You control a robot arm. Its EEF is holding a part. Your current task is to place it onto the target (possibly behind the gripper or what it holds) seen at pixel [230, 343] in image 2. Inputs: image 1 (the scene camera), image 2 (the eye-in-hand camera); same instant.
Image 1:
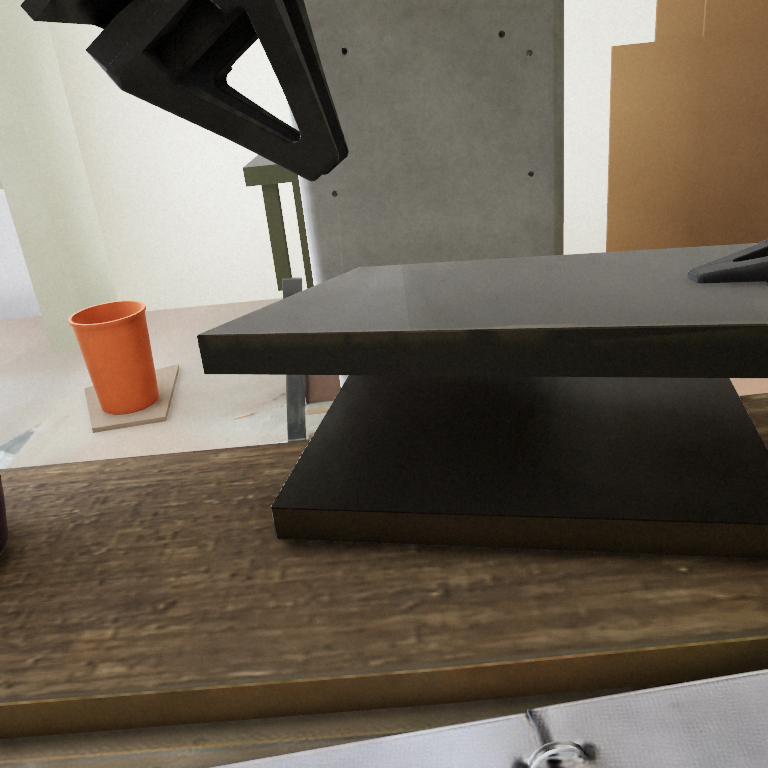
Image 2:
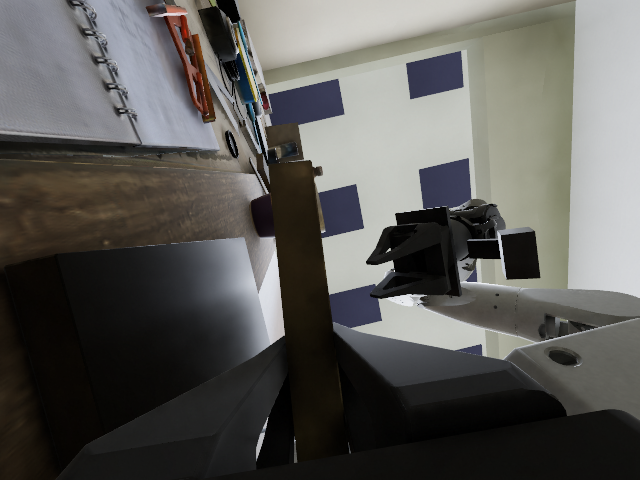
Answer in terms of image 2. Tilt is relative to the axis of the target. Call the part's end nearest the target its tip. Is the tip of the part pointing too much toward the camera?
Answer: Yes
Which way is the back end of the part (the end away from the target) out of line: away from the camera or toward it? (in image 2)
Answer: Away from the camera
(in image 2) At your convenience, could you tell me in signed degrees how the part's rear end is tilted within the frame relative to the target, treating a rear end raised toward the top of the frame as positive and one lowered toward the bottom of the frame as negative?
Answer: -5°
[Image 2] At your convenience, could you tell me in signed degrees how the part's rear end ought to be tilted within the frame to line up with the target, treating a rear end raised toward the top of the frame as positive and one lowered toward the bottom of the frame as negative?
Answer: +5°
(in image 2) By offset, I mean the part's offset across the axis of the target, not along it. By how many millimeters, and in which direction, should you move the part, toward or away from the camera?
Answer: 10 mm toward the camera
